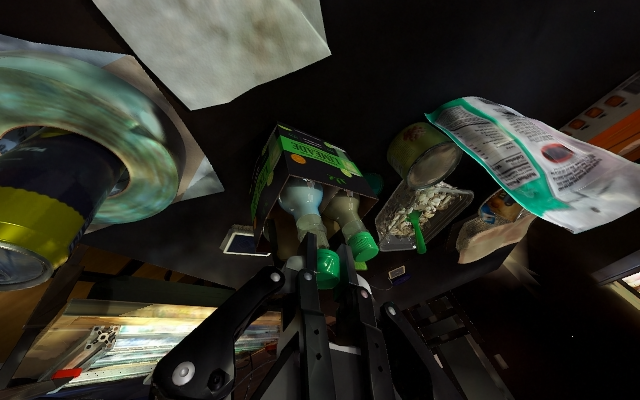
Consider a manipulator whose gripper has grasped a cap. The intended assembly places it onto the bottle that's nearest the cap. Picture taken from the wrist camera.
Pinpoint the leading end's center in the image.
(322, 258)

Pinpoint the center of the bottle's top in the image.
(317, 251)

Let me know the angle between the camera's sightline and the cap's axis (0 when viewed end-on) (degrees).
56°

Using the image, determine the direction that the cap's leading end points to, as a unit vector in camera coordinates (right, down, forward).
[0.06, -0.64, 0.76]

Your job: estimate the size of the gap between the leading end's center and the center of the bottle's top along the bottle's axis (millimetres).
9 mm

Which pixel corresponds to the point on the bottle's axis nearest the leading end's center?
(320, 261)

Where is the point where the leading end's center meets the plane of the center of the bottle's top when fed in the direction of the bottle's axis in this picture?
(319, 248)

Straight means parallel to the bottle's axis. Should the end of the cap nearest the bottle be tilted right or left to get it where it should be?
left

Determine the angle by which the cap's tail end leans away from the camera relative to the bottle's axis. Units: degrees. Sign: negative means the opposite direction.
-9
